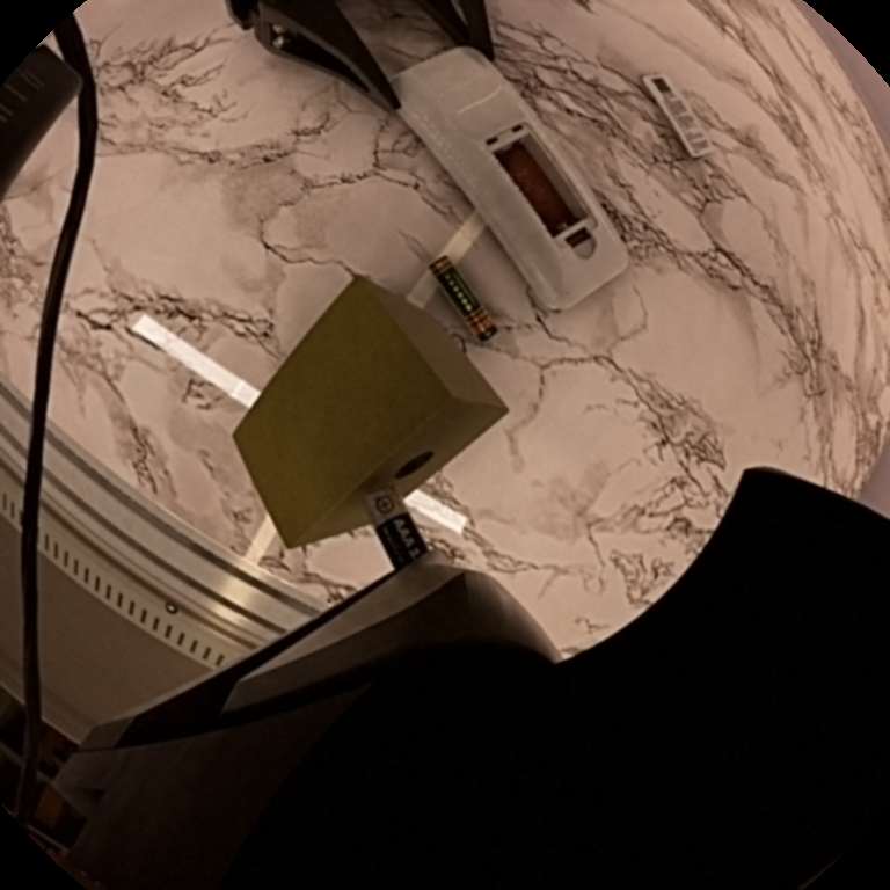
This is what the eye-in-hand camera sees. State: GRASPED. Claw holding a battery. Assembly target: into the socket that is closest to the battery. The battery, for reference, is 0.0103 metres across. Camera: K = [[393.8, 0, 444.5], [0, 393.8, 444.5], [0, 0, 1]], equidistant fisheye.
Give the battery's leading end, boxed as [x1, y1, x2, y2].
[359, 481, 394, 501]
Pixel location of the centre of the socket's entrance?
(414, 465)
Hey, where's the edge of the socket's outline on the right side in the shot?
(433, 452)
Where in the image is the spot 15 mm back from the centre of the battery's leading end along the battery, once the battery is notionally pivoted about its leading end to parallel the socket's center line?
(408, 539)
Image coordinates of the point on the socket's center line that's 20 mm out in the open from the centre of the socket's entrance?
(454, 523)
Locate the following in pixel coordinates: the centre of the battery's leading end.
(377, 491)
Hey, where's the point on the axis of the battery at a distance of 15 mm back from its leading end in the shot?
(403, 542)
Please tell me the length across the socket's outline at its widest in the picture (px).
47 px
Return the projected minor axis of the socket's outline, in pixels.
12 px
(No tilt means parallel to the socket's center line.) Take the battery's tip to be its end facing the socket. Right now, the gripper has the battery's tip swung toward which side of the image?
Right
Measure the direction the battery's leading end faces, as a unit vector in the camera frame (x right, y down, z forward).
[-0.48, -0.82, 0.32]
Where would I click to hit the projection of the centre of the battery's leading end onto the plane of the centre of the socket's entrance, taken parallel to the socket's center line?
(372, 484)
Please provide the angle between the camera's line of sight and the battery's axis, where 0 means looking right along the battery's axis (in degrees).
73 degrees
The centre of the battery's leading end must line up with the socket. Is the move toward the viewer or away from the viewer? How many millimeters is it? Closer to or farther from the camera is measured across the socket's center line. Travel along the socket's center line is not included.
Away, 8 mm
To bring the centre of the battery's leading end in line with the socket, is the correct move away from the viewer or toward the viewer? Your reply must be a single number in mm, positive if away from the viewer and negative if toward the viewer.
8
